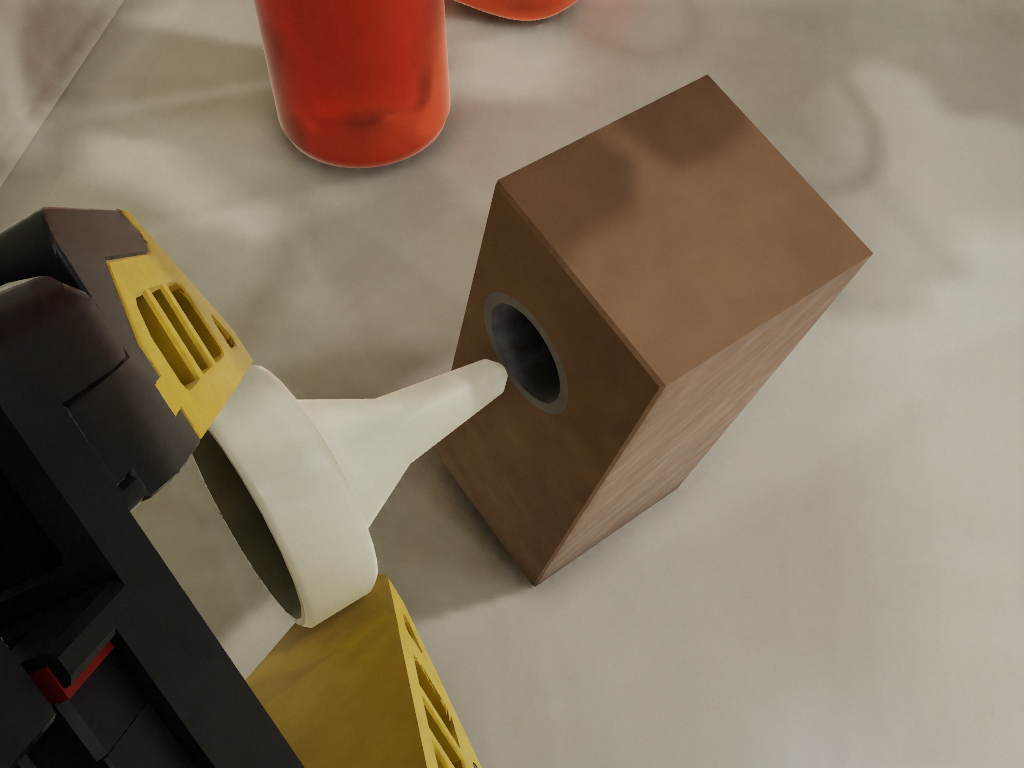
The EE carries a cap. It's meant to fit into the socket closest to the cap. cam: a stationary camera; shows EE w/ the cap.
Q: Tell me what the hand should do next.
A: Shift the cap 3.9 mm towards the camera. Then slide it straight in.
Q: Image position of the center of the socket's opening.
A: (524, 353)
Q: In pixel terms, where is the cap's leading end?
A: (502, 370)
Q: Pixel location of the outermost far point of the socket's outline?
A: (506, 364)
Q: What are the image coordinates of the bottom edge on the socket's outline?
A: (553, 402)
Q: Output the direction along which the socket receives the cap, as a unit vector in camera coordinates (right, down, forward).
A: [0.80, -0.47, 0.38]
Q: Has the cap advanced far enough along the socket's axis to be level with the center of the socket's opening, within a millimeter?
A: No
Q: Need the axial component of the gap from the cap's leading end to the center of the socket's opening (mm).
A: 3.5 mm
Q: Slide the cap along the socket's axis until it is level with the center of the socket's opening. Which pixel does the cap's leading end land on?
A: (518, 361)
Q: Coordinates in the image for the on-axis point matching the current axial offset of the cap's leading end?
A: (508, 363)
